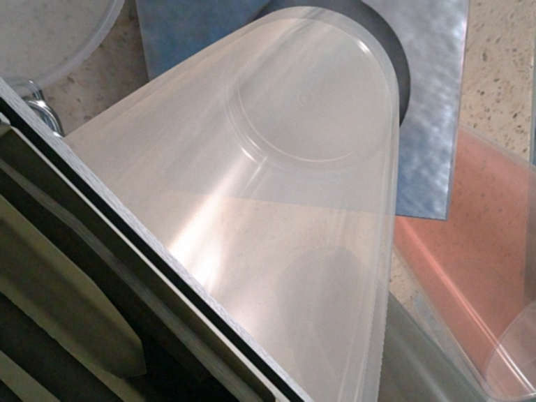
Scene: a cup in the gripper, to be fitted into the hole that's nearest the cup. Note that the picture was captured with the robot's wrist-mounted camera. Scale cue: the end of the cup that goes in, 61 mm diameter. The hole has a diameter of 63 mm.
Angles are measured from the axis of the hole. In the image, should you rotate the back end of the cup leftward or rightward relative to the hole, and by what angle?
Leftward, 1.6°
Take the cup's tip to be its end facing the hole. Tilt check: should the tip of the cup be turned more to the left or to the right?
right
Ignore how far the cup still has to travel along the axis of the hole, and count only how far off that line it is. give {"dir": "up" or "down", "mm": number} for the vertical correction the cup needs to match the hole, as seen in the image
{"dir": "up", "mm": 1}
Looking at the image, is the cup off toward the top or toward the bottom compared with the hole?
It's off toward the bottom of the image.
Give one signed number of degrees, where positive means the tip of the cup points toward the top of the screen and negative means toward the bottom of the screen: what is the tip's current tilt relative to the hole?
6.1
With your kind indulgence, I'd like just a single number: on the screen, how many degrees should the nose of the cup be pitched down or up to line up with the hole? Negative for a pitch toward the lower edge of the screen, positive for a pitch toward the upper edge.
-6.1°
